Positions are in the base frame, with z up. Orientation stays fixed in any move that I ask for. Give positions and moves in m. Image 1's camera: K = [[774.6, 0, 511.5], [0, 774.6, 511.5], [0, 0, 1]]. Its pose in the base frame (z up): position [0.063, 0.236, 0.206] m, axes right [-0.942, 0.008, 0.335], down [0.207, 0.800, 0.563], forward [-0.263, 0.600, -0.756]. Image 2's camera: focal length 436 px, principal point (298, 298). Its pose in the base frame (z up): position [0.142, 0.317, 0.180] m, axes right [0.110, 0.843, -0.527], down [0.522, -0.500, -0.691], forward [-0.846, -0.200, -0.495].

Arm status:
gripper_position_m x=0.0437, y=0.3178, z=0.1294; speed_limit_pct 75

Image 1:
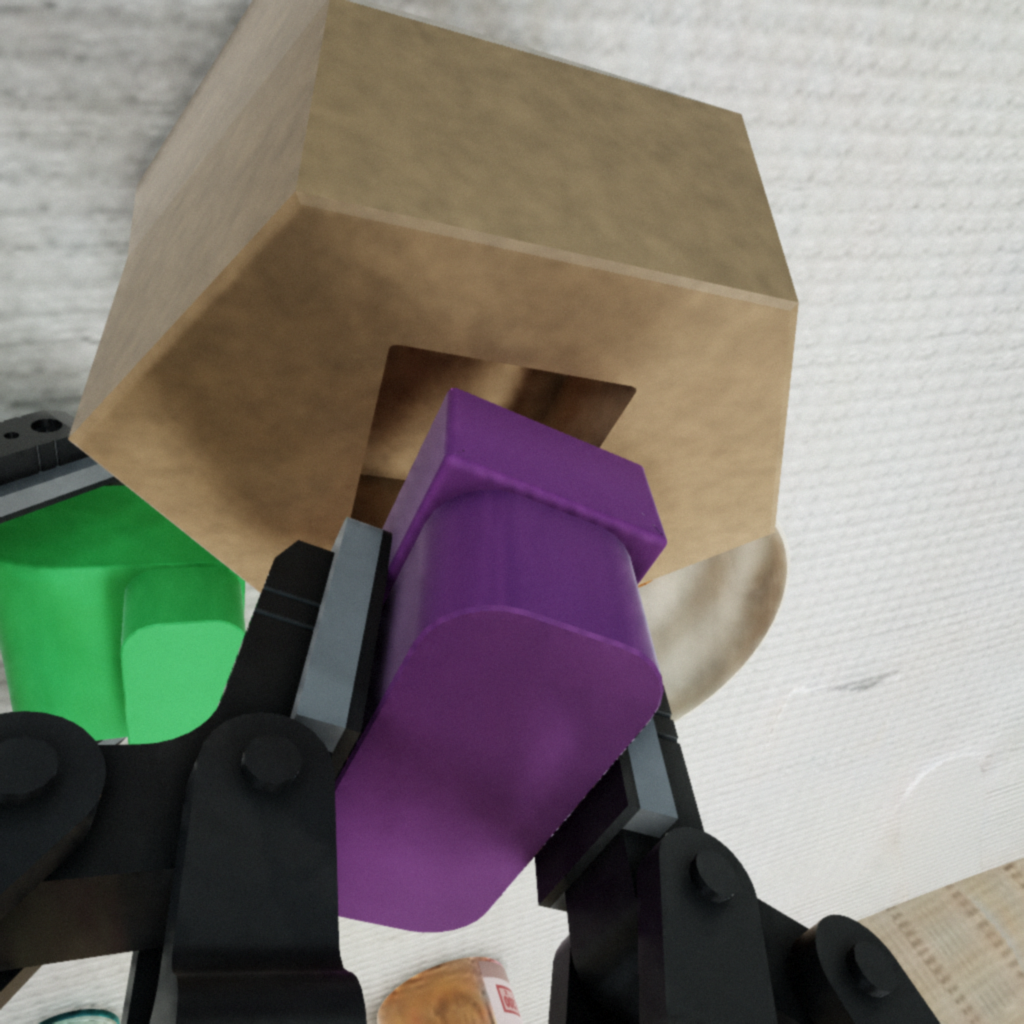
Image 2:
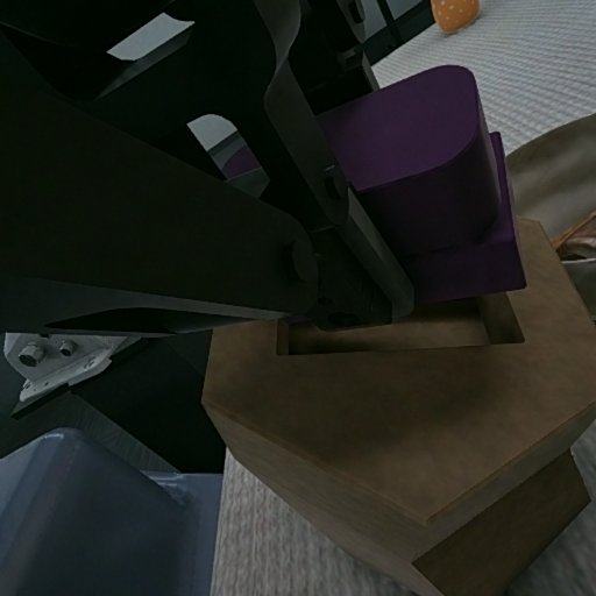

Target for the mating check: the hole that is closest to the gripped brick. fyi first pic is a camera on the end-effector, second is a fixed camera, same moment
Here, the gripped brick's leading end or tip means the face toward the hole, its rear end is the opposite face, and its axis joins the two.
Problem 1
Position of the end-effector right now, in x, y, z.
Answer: x=0.0437, y=0.3178, z=0.1294
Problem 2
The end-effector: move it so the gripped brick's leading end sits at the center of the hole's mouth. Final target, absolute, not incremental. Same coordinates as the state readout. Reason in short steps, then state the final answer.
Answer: Now at x=0.0437, y=0.3178, z=0.1294
Move by x=-0.0053, y=-0.0061, z=-0.0158
x: 0.0437 - 0.0053 = 0.0384
y: 0.3178 - 0.0061 = 0.3117
z: 0.1294 - 0.0158 = 0.1136
Answer: x=0.0384, y=0.3117, z=0.1136
